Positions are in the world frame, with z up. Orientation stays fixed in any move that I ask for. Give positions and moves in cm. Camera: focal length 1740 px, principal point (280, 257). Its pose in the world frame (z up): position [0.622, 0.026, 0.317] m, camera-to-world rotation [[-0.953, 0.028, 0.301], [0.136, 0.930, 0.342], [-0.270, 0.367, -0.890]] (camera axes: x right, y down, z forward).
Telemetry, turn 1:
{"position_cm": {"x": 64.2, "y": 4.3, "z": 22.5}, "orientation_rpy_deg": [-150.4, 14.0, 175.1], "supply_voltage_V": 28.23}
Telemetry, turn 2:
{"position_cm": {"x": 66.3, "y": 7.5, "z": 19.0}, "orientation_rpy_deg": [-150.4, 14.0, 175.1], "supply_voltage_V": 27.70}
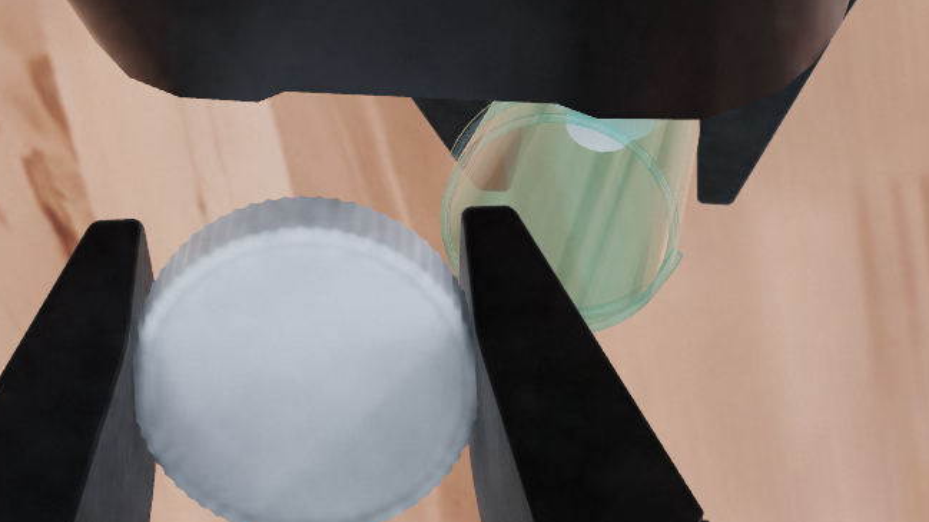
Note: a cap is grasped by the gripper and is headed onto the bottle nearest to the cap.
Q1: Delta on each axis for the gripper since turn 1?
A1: {"x": 2.1, "y": 3.2, "z": -3.5}
